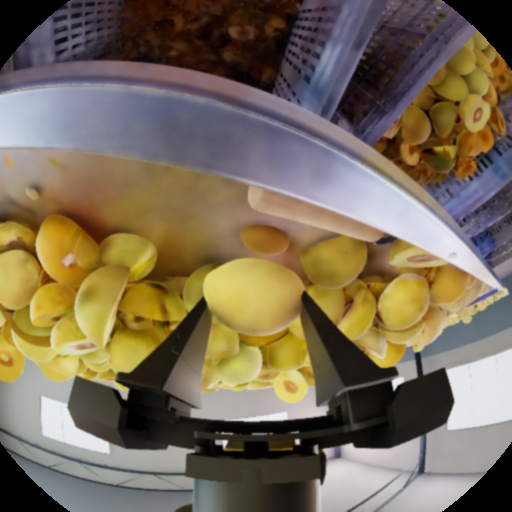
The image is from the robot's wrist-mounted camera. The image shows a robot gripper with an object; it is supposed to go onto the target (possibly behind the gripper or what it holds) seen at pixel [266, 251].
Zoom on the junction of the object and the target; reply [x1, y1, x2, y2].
[170, 230, 340, 400]
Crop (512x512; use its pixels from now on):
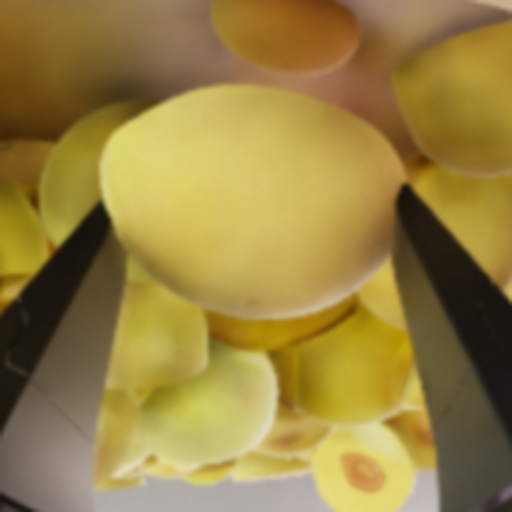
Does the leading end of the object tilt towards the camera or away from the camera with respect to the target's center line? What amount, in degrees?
away, 18 degrees
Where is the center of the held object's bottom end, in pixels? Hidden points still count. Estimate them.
(256, 187)
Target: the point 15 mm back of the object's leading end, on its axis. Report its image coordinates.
(259, 244)
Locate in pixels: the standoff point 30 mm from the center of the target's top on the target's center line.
(298, 182)
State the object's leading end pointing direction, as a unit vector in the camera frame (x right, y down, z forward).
[-0.03, -0.69, 0.73]
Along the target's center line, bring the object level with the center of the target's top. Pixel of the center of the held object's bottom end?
(251, 68)
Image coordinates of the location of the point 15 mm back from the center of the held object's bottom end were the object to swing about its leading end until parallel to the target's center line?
(260, 252)
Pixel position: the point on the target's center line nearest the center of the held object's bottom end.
(298, 184)
